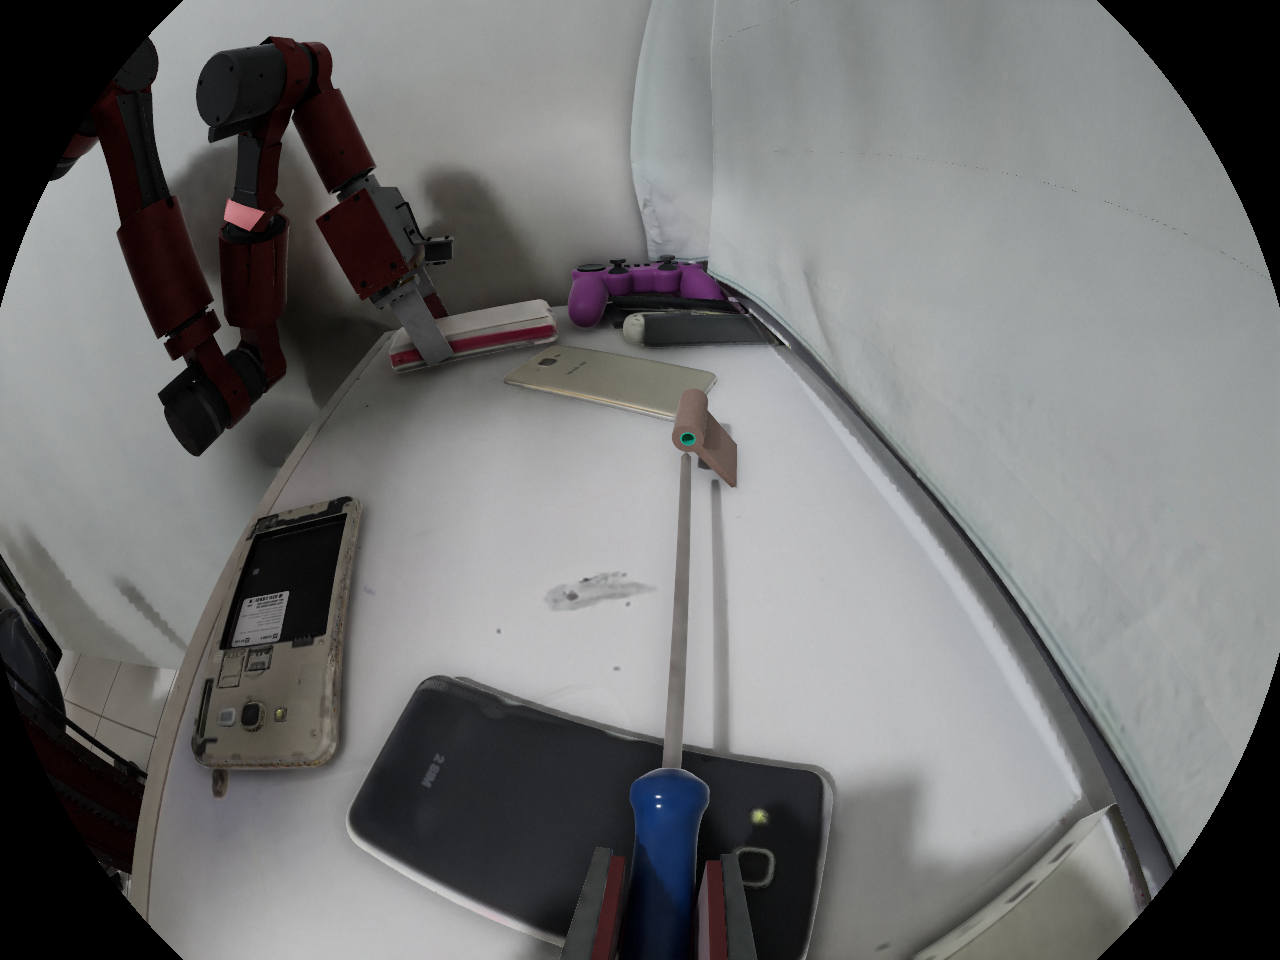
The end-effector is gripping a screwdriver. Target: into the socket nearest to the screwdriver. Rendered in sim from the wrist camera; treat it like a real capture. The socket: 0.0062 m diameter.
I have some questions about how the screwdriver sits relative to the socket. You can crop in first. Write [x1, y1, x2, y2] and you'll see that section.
[630, 410, 730, 510]
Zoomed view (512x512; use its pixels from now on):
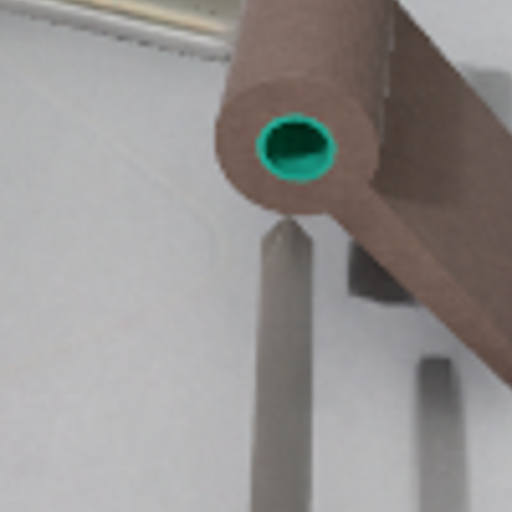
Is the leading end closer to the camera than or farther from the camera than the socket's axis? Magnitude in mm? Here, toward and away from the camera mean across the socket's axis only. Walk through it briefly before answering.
Leading end at (288, 216), socket at (296, 148)
Gap along the axis ≈ 12.3 mm
Pushed straight in, it lands at (300, 142)
Its miss has a component of 6.2 px closer to the camera
Scale that way ≈ 8.78 px/mm
Offset = 6.2 / 8.78 = 0.7 mm
=> Closer, 0.7 mm
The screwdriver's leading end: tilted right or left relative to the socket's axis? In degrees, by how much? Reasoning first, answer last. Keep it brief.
Leading end at (288, 216)
30 mm back along its center line: (282, 427)
If it were straight, that would be at (252, 428)
The difference has a component of 29.2 px right
At about 12.42 px/mm, that's 29.2 / 12.42 = 2.4 mm
Its rear end leans asin(2.4 / 30) = 5° that way, so its leading end points left
=> Left, 5°
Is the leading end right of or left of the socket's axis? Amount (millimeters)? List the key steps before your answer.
Leading end at (288, 216), socket at (296, 148)
Gap along the axis ≈ 12.3 mm
Pushed straight in, it lands at (300, 142)
Its miss has a component of 2.6 px right
Scale that way ≈ 10.53 px/mm
Offset = 2.6 / 10.53 = 0.2 mm
=> Right, 0.2 mm
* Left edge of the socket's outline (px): (264, 143)
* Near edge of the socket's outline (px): (300, 121)
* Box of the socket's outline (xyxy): [264, 120, 328, 175]
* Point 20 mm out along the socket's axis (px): (276, 272)
